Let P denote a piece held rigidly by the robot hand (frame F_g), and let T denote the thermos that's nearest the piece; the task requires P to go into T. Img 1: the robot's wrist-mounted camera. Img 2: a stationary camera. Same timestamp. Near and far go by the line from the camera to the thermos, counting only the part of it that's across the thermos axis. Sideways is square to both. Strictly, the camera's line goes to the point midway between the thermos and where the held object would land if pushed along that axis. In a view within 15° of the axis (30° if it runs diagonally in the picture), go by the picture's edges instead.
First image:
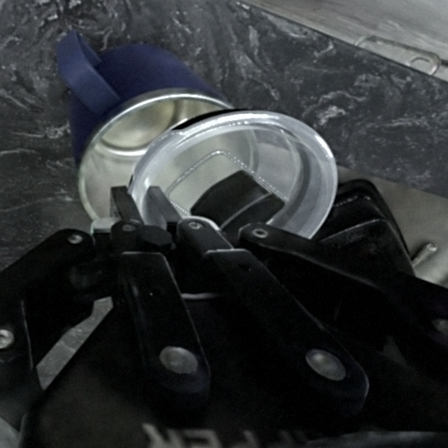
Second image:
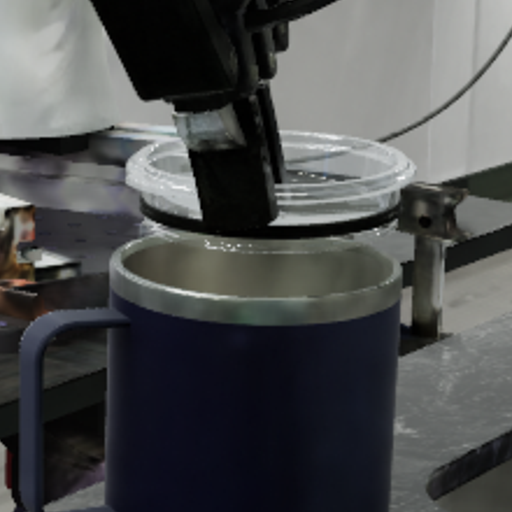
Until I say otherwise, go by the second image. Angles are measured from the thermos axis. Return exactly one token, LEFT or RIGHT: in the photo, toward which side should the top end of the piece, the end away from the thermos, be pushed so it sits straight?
RIGHT

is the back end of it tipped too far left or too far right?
left

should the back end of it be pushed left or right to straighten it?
right

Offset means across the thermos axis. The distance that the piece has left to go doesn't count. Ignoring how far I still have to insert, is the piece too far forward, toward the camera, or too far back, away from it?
It's too far back.

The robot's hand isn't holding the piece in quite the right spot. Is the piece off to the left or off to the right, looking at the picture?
It's off to the right.
